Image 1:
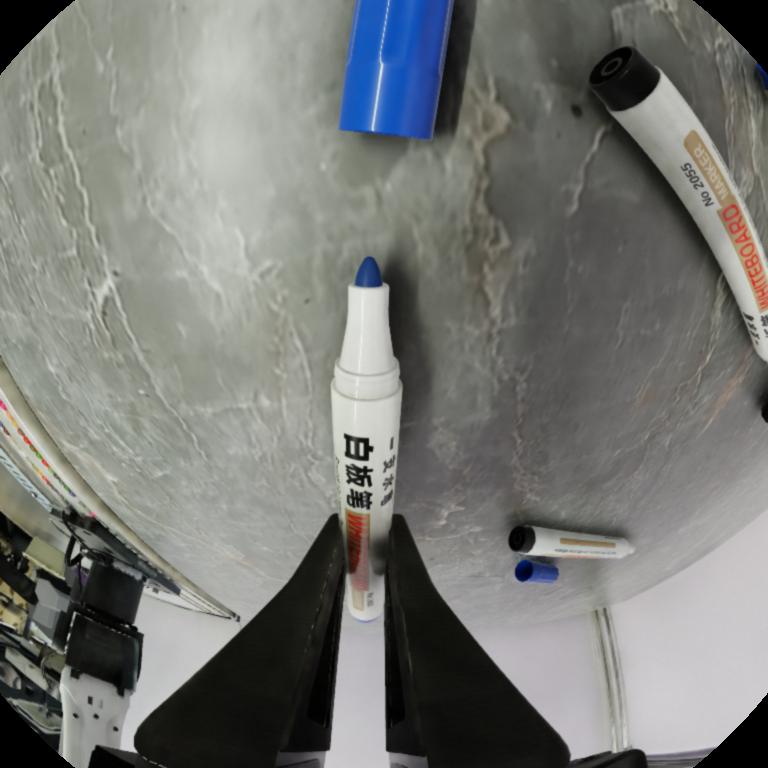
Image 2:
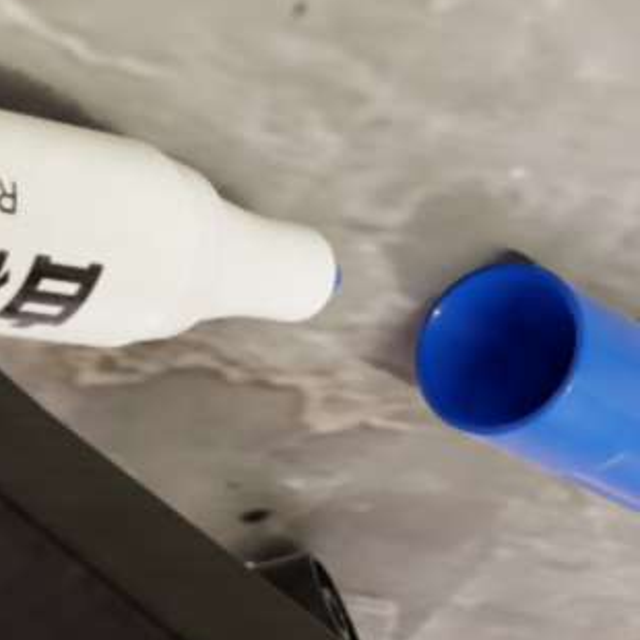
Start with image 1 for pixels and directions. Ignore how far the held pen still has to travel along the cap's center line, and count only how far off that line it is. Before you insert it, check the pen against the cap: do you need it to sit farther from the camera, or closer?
Farther
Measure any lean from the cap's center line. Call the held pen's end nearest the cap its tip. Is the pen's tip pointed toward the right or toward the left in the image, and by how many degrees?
Toward the left, 4°
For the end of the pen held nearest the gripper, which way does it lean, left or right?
right
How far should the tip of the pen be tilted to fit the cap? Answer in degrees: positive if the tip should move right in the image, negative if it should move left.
+4°
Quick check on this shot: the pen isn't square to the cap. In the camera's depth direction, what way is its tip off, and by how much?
Away from the camera, 13°
